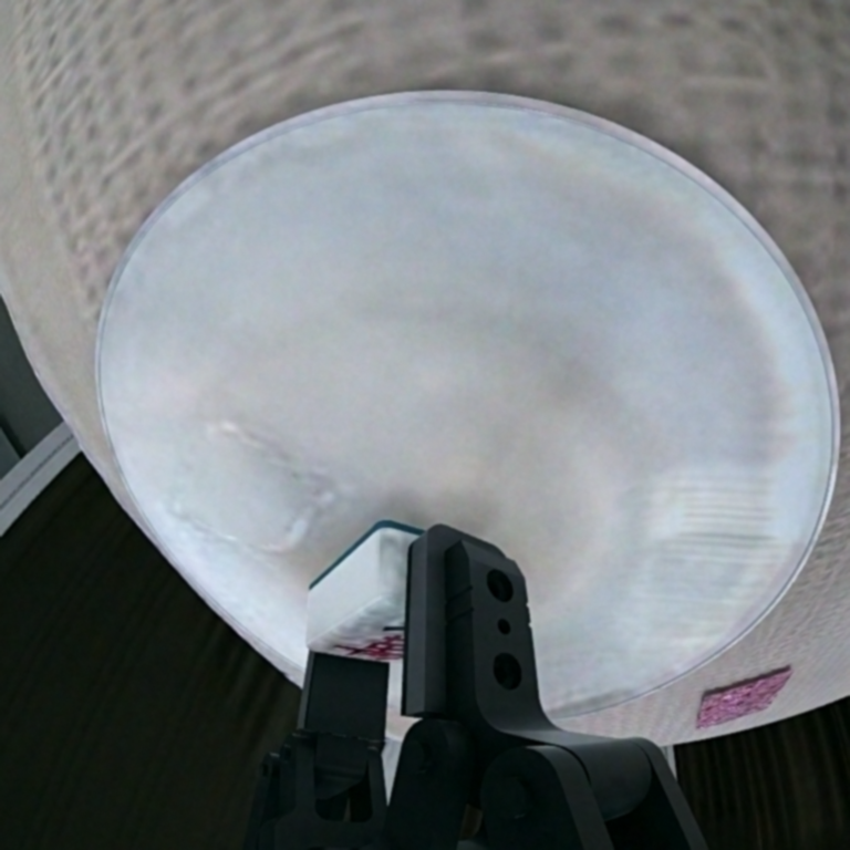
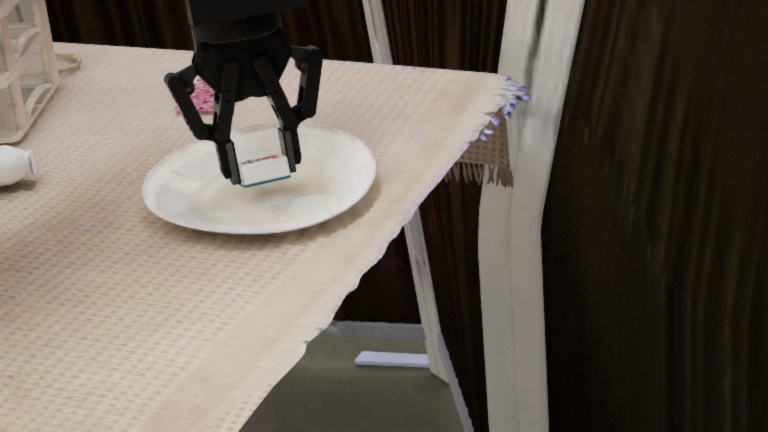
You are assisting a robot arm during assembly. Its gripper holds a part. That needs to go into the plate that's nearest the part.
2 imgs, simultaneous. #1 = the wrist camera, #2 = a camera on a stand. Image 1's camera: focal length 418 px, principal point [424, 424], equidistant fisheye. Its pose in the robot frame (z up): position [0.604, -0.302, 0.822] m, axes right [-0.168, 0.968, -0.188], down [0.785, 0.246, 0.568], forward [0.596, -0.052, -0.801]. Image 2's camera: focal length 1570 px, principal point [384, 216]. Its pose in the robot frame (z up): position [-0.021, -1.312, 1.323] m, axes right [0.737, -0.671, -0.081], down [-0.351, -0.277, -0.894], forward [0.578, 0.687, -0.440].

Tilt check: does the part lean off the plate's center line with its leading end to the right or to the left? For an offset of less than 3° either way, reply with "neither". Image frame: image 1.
left

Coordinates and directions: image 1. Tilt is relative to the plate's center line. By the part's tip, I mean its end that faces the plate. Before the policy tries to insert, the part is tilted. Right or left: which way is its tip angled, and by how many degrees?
Left, 16 degrees

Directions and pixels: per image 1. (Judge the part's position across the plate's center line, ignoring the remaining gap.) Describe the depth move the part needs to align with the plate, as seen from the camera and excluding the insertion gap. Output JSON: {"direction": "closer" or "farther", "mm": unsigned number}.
{"direction": "closer", "mm": 1.4}

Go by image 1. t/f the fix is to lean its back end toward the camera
true

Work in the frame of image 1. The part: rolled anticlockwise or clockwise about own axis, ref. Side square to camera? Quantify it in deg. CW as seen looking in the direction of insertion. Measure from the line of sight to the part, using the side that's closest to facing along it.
clockwise, 33°
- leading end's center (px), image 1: [397, 570]
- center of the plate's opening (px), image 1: [407, 553]
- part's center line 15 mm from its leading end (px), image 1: [399, 625]
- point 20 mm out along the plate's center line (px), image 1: [389, 619]
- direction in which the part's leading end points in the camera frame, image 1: [-0.07, -0.69, 0.72]
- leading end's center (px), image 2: [264, 181]
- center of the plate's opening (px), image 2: [262, 186]
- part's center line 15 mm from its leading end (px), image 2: [260, 164]
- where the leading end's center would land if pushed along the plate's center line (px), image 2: [264, 186]
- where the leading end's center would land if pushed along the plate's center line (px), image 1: [402, 555]
